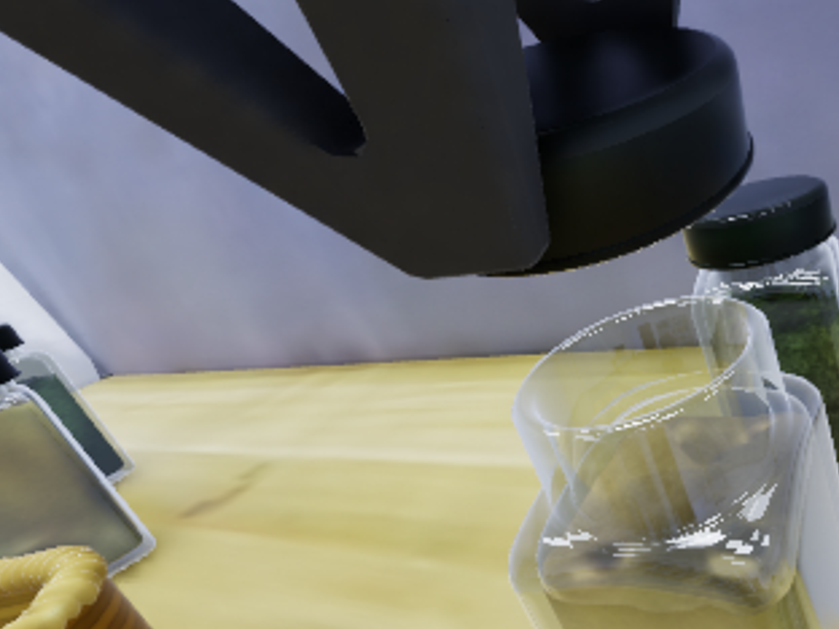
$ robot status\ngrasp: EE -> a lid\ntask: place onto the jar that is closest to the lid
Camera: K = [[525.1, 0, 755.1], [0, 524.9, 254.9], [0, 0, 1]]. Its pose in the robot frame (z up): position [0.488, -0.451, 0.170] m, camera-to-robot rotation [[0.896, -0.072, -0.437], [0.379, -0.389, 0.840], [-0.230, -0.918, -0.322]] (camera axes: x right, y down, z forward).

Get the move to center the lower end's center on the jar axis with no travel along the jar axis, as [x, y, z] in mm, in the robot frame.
[-0.2, -1.9, 0.0]
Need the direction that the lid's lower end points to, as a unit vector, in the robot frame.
[-0.19, 0.23, -0.95]
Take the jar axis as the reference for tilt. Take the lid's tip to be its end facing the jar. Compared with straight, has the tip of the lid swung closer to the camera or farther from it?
farther
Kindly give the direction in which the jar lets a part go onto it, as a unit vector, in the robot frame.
[0.00, 0.00, -1.00]
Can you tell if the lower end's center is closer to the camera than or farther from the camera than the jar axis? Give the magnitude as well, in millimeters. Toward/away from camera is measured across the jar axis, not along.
1.2 mm farther
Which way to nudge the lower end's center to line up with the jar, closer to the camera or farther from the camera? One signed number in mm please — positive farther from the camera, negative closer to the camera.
-1.2
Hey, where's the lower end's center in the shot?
(592, 175)
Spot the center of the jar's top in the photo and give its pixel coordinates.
(642, 350)
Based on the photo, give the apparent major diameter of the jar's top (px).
274
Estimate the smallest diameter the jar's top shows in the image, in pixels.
114
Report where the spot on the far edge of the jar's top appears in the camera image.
(628, 308)
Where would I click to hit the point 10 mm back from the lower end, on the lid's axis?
(566, 102)
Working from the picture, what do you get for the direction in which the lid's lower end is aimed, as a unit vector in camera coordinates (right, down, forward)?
[0.13, 0.80, 0.59]
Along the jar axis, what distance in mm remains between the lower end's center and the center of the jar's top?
26.0 mm
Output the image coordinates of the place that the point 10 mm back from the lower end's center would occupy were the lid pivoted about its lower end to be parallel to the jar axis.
(566, 98)
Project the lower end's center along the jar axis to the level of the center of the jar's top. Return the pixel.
(650, 344)
